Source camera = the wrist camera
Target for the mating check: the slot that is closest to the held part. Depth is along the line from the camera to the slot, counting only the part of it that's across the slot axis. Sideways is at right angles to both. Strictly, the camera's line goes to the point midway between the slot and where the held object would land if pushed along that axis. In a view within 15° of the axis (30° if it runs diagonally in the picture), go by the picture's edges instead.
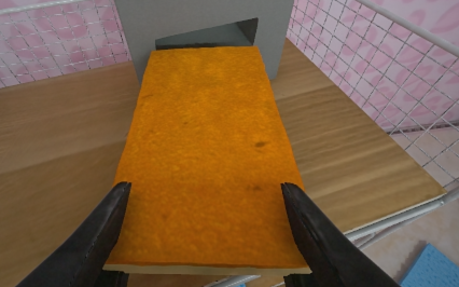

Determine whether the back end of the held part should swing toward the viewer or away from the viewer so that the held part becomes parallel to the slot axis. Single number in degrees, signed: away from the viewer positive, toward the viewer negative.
9.6
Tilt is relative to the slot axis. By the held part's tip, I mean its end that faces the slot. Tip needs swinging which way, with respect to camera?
Toward the camera.
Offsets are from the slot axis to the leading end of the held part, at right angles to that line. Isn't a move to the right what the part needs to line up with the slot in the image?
Yes
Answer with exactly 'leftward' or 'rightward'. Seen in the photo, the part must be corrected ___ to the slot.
rightward
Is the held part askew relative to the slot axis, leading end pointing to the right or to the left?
Right
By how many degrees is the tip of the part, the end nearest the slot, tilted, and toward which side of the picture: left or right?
14.2° to the right
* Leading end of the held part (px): [203, 58]
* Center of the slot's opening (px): [208, 42]
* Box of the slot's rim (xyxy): [153, 17, 258, 66]
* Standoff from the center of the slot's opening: 11.9 mm
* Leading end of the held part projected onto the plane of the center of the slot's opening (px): [198, 47]
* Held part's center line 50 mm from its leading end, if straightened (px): [232, 115]
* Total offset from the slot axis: 7.5 mm
